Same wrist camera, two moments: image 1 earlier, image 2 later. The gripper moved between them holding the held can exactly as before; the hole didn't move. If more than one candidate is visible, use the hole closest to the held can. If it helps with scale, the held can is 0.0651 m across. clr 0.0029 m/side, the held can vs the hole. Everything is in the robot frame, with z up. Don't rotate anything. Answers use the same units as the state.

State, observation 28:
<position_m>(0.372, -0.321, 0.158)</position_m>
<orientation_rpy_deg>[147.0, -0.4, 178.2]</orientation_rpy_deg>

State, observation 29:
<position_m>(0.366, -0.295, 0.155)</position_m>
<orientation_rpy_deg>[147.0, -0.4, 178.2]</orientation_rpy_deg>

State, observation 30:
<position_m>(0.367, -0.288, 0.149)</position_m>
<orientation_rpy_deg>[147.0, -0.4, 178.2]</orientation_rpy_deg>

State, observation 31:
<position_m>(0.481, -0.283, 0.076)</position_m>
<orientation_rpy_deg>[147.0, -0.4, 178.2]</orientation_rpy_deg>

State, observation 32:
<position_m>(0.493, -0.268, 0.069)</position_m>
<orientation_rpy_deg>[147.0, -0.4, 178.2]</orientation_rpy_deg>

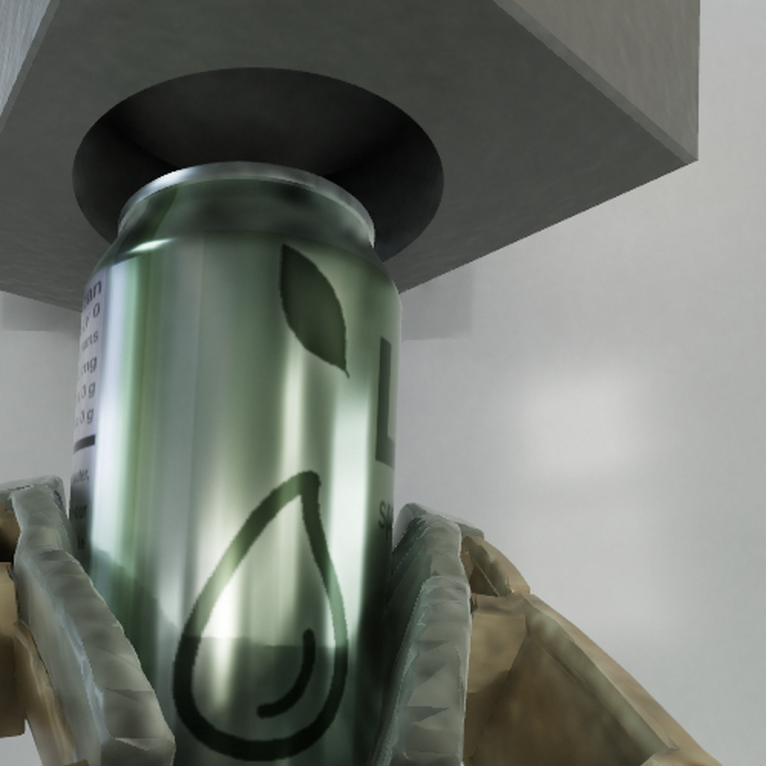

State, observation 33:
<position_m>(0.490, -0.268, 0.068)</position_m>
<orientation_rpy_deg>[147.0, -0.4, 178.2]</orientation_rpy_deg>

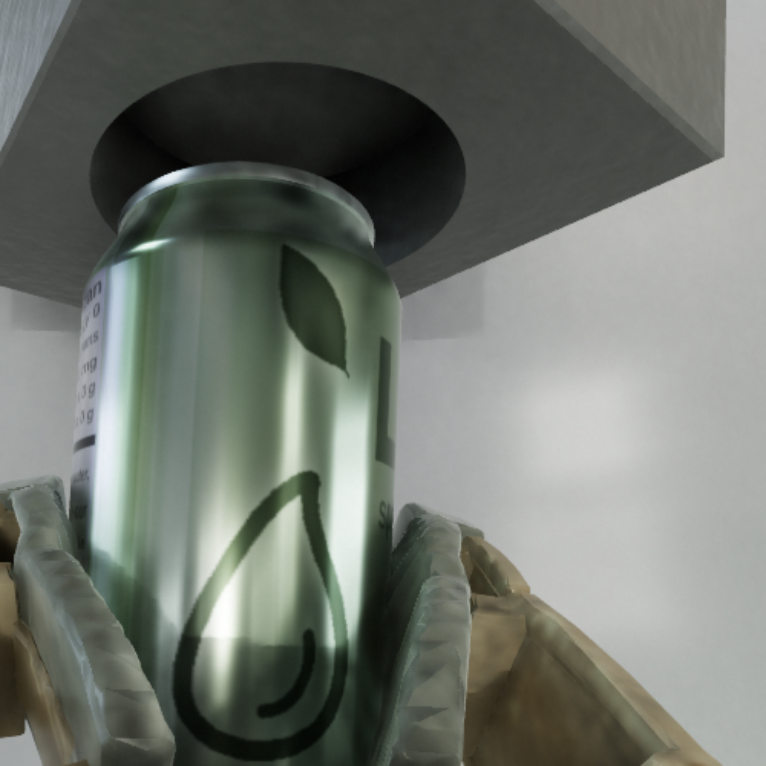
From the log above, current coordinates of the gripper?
(0.490, -0.268, 0.068)
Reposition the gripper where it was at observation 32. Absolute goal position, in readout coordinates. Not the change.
(0.493, -0.268, 0.069)
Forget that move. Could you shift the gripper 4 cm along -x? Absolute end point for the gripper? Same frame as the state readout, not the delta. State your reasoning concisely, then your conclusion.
Now at (0.490, -0.268, 0.068)
Move by (-0.040, 0.000, 0.000)
x: 0.490 - 0.040 = 0.450
y: -0.268 + 0.000 = -0.268
z: 0.068 + 0.000 = 0.068
So: (0.450, -0.268, 0.068)
